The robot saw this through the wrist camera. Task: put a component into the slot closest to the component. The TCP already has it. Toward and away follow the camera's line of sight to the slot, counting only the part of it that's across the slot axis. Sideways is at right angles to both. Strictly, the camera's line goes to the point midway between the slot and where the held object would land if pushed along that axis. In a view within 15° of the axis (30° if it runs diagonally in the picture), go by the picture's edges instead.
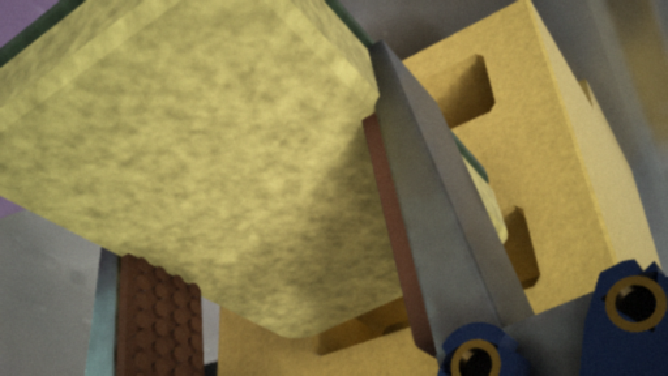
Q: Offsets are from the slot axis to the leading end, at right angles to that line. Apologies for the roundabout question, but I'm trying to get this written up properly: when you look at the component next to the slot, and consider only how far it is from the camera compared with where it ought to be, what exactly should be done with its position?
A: Move it closer to the camera
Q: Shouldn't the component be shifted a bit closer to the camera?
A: Yes
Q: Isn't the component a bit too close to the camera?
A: No
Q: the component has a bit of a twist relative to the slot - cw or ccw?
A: ccw
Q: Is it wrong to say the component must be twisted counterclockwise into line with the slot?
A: Yes
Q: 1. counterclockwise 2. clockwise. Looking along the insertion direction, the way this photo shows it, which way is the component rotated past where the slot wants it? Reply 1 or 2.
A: 1
